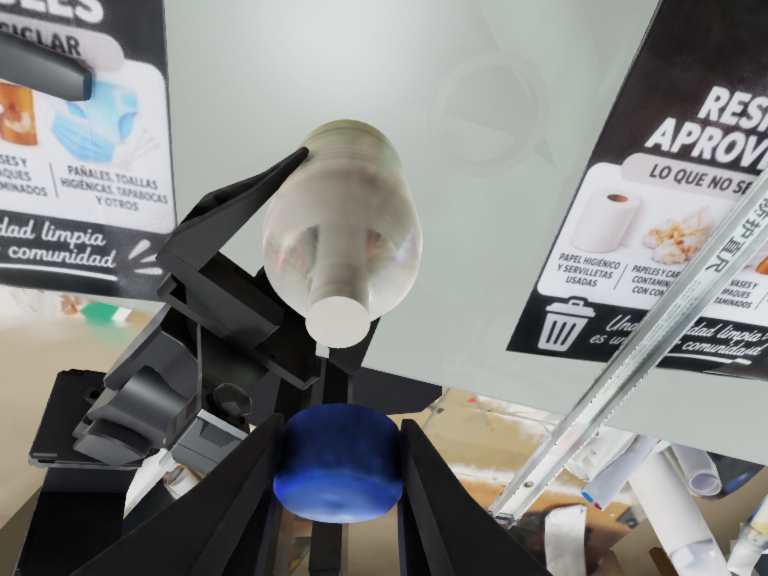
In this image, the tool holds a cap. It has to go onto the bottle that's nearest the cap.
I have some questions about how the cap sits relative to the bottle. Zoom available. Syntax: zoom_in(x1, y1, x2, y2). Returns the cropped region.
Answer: zoom_in(120, 130, 540, 550)
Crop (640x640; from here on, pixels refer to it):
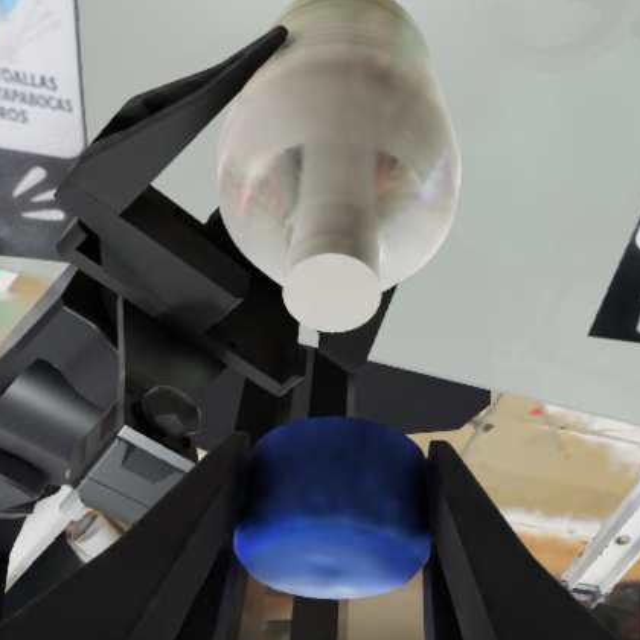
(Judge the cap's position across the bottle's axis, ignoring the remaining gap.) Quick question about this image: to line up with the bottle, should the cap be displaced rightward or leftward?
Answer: It should be displaced leftward.
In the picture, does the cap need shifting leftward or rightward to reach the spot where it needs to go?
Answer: It needs shifting leftward.
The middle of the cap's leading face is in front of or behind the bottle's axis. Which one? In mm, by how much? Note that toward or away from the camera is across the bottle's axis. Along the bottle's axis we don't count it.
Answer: In front, 10.6 mm
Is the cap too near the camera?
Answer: Yes
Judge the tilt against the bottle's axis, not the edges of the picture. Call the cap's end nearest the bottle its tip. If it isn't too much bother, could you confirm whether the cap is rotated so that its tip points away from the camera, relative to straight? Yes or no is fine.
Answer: No
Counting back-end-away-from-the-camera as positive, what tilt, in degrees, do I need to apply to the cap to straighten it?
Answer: -9 degrees
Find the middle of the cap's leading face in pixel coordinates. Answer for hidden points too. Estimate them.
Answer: (338, 467)
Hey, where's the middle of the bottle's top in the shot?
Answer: (332, 294)
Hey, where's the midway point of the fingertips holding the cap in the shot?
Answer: (338, 465)
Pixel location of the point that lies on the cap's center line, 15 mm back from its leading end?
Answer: (331, 563)
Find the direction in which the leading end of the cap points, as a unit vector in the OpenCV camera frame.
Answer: [-0.01, -0.65, 0.76]
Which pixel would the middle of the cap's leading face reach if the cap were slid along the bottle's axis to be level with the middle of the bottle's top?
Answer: (347, 259)
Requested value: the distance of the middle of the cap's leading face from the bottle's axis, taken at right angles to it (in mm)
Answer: 11.0 mm
